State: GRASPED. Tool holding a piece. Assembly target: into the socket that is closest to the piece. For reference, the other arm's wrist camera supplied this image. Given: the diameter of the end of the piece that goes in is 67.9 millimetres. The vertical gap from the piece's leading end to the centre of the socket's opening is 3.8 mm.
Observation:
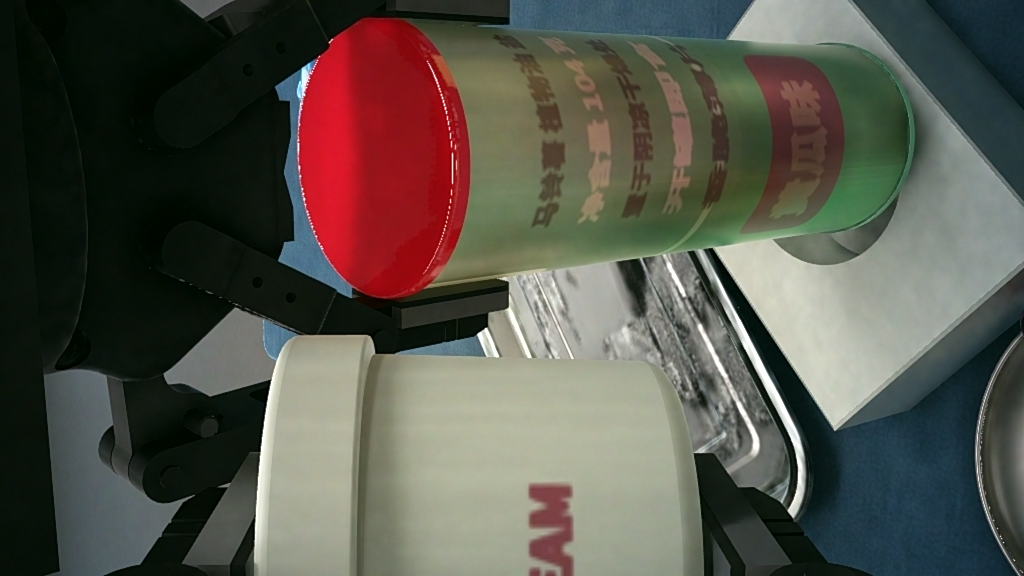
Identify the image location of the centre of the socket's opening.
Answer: (820, 172)
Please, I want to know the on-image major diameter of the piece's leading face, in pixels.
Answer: 190
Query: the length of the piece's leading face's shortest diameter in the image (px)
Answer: 164
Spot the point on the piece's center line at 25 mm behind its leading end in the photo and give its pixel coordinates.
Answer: (787, 140)
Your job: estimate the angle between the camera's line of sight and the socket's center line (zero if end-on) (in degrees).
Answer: 38
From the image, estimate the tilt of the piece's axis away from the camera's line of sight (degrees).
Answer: 33
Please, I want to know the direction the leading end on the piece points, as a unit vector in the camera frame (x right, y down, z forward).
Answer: [0.75, -0.11, 0.65]
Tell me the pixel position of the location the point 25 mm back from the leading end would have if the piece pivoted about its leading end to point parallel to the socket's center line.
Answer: (781, 140)
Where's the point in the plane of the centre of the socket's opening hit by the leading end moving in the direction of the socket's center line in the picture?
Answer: (834, 138)
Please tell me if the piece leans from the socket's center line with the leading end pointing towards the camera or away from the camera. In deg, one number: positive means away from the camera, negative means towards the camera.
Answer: 5
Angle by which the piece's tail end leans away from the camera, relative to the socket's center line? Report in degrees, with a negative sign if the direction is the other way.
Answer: -5
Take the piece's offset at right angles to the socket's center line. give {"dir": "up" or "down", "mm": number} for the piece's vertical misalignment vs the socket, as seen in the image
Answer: {"dir": "up", "mm": 11.9}
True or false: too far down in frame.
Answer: False
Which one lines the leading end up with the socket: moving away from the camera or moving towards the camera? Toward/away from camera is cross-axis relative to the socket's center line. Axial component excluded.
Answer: away
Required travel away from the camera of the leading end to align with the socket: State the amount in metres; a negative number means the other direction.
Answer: 0.0066
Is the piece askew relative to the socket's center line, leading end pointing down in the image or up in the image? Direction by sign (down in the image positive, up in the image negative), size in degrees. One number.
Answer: 0
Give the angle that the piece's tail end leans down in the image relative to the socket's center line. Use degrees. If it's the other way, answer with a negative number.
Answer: 0
